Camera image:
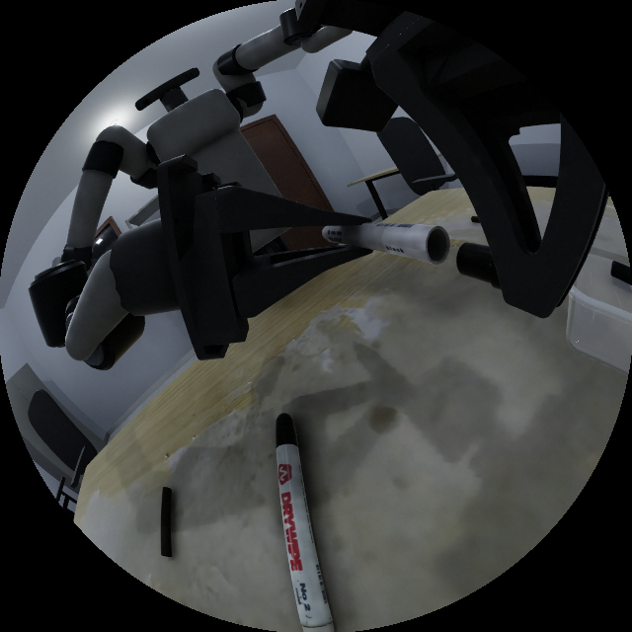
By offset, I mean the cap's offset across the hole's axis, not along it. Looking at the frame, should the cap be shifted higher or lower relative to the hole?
Higher

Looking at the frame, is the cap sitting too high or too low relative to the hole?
Too low

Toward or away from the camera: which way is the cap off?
Away from the camera
